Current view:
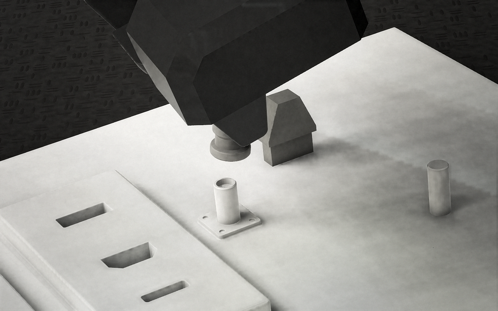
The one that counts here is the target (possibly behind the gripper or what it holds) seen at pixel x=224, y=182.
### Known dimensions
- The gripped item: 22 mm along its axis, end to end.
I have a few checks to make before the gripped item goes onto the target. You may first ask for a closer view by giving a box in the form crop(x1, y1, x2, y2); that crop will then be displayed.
crop(180, 120, 280, 220)
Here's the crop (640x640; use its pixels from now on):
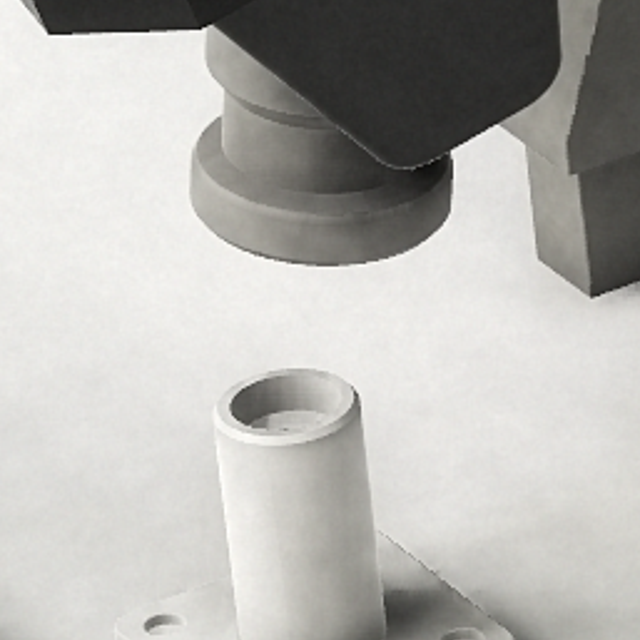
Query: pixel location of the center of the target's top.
(285, 402)
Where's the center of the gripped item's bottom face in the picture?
(320, 206)
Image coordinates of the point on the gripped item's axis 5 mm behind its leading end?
(323, 126)
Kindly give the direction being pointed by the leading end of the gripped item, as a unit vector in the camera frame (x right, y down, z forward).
[-0.04, 0.87, 0.48]
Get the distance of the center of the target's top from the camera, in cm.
65.3 cm
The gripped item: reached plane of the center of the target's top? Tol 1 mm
No
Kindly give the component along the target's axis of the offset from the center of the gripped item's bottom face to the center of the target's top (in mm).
11.4 mm
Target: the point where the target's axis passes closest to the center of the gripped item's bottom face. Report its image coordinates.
(263, 222)
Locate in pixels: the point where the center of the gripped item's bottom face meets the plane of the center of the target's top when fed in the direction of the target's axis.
(341, 385)
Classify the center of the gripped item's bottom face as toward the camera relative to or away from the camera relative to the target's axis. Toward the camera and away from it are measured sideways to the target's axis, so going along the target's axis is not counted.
Away
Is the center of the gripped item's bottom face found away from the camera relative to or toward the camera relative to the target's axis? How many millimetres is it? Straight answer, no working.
Away, 1.1 mm
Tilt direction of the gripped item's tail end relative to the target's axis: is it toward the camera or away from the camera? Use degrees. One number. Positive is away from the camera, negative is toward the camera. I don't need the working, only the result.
-1
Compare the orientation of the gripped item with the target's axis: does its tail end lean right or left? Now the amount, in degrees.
Right, 8°
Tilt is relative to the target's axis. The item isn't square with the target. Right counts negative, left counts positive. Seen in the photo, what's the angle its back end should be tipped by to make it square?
8°
